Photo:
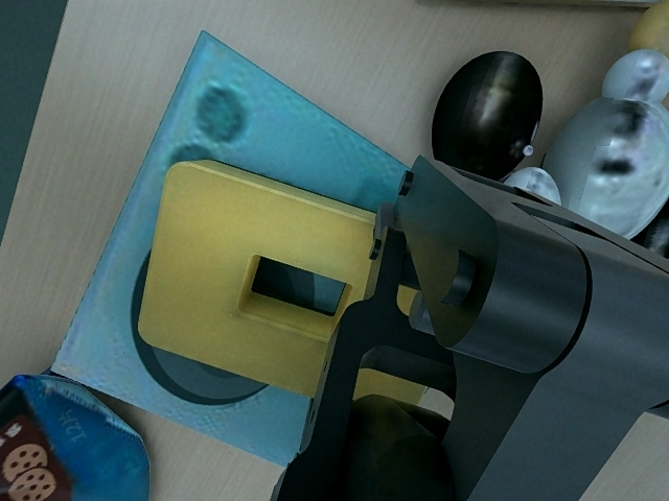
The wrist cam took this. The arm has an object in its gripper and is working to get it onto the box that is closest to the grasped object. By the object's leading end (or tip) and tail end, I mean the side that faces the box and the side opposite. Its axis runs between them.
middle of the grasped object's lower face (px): (306,279)
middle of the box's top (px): (289,309)
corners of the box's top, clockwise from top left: (199,30), (539,242), (349,494), (45,374)
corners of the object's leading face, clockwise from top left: (199,151), (462,239), (397,389), (161,315)
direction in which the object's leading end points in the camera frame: [0.03, -0.27, 0.96]
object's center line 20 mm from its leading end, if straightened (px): (306,302)
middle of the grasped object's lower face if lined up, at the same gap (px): (288,320)
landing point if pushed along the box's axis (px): (306,270)

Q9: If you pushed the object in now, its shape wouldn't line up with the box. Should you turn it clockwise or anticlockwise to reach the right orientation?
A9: Turn it clockwise.

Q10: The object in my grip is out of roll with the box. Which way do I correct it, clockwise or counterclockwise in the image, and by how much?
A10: Clockwise, by 12°.

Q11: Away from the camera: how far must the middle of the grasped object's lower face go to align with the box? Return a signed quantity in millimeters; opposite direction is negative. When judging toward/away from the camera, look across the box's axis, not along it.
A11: 18

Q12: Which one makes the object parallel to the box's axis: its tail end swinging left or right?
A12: right

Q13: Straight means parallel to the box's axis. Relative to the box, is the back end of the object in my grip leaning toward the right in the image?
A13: No

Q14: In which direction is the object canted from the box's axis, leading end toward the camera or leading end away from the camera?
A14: away

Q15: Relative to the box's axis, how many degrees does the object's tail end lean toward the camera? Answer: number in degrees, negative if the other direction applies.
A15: 3

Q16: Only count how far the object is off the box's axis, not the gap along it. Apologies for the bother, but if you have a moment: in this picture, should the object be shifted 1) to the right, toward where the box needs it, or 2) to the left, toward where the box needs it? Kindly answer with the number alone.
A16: 2
